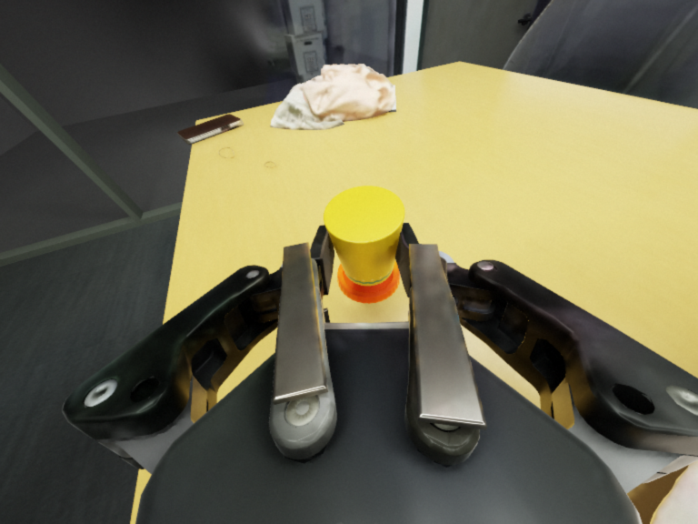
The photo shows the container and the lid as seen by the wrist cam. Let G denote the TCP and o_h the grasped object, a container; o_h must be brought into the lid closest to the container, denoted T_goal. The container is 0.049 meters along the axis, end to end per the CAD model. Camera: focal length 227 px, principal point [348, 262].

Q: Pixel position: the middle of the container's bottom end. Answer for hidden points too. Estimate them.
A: [368, 264]
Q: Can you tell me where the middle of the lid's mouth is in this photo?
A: [368, 270]
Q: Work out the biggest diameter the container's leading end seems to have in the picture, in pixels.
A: 50
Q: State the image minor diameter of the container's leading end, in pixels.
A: 42
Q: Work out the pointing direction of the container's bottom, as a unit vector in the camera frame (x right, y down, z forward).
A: [0.12, 0.56, 0.82]
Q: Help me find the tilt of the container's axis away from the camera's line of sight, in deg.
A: 33.9
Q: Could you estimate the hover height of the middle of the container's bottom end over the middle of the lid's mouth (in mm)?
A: 18.9
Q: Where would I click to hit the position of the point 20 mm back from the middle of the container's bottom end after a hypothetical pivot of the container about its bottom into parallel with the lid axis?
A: [367, 243]
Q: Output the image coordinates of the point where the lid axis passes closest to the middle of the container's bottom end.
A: [367, 254]
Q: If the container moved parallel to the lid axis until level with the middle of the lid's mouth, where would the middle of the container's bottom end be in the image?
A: [368, 280]
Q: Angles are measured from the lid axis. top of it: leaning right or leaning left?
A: left
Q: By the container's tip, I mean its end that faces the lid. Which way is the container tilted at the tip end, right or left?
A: Right
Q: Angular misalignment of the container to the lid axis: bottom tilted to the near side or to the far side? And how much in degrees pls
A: 5.5° to the far side
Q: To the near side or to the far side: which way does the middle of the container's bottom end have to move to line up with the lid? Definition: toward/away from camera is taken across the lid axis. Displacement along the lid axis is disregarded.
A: Far side
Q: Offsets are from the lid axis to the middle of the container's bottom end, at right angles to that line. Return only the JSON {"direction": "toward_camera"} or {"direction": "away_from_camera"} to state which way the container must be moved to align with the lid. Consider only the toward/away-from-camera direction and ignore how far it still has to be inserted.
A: {"direction": "away_from_camera"}
